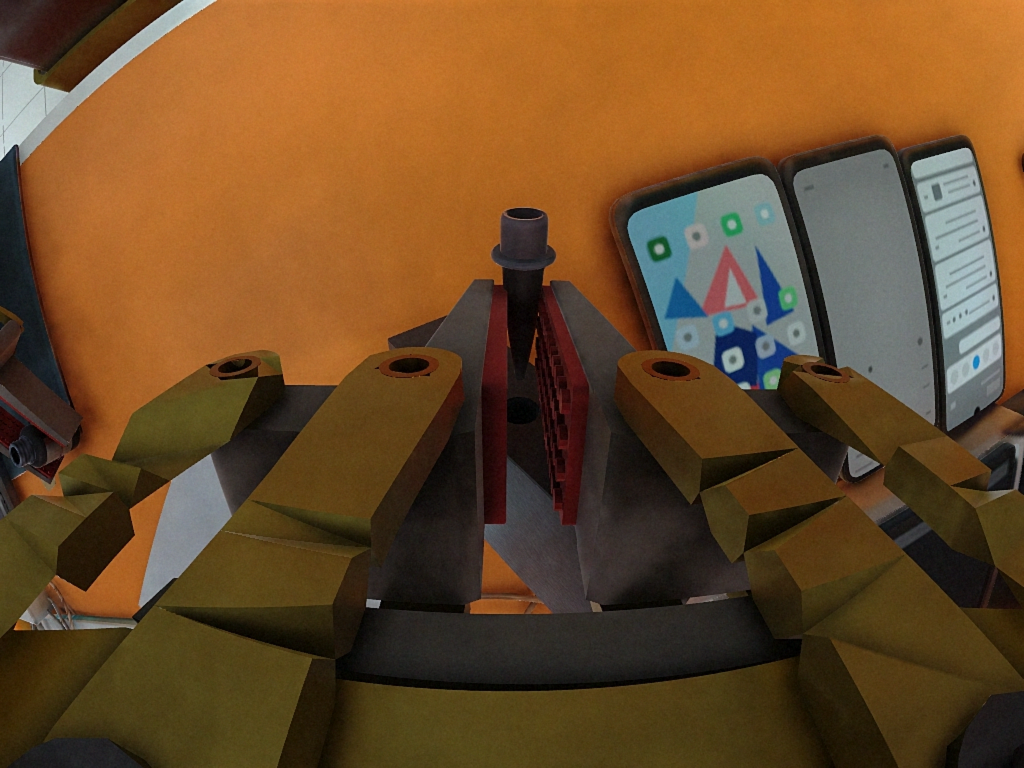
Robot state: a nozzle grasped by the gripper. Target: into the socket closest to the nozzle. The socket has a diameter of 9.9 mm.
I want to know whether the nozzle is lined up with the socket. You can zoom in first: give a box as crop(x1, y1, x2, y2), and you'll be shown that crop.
crop(440, 260, 630, 450)
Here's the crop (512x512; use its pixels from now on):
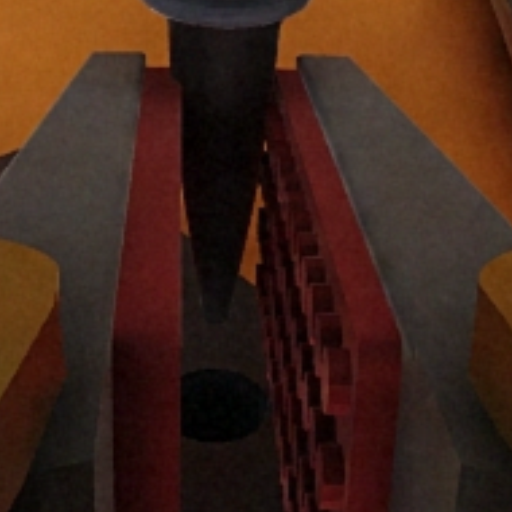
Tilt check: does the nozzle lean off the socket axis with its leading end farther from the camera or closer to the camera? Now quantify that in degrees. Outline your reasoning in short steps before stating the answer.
If it were straight, the nozzle would be seen about 51° from end-on
It's seen about 53° from end-on
Its rear end leans 53 - 51 = 2° farther from the camera, so its leading end points closer to the camera
Answer: 2 deg closer
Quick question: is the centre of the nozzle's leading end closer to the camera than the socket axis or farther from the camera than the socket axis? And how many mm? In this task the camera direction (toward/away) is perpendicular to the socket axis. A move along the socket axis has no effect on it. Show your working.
Leading end at [216, 318], socket at [214, 404]
Gap along the axis ≈ 5.6 mm
Pushed straight in, it lands at [214, 365]
Its miss has a component of 39.4 px farther from the camera
Scale that way ≈ 7.18 px/mm
Offset = 39.4 / 7.18 = 5.5 mm
Answer: 5.5 mm farther
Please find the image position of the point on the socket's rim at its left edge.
[159, 403]
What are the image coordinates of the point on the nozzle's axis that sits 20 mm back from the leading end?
[221, 126]
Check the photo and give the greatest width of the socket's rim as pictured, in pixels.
110
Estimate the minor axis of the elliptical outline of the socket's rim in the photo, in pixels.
74
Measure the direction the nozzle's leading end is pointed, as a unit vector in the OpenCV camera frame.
[-0.01, 0.79, 0.62]
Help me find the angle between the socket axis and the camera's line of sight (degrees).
48
